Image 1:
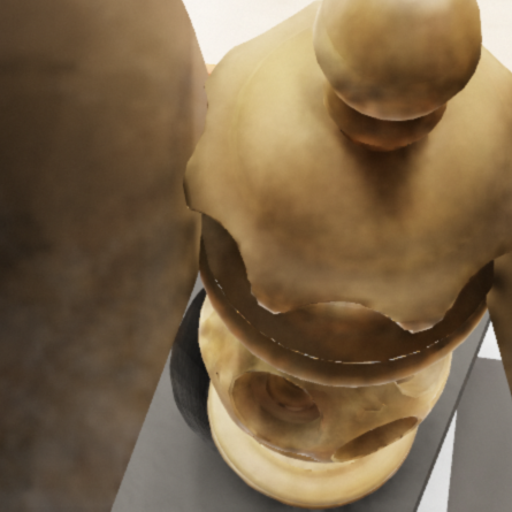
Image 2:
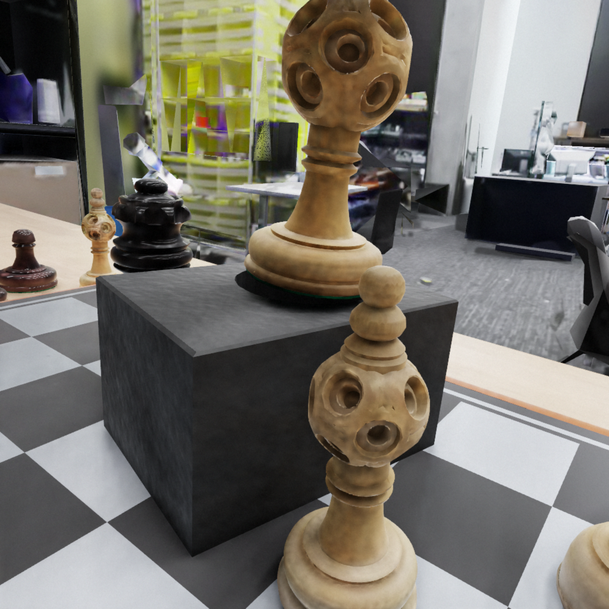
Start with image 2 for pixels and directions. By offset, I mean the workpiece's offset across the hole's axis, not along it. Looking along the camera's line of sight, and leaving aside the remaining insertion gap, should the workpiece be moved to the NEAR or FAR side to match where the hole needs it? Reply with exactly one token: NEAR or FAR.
FAR
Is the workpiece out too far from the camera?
No
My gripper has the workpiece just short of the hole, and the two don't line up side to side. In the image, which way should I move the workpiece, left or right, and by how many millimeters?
Left, 1.7 mm
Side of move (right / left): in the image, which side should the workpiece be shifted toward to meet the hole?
Left
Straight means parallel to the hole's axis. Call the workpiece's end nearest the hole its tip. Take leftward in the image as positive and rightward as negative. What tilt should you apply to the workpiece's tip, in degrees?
-4°
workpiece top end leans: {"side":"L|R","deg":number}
{"side":"R","deg":4}
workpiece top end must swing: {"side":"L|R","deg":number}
{"side":"L","deg":4}
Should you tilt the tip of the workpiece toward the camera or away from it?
toward
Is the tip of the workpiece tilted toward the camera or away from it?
away
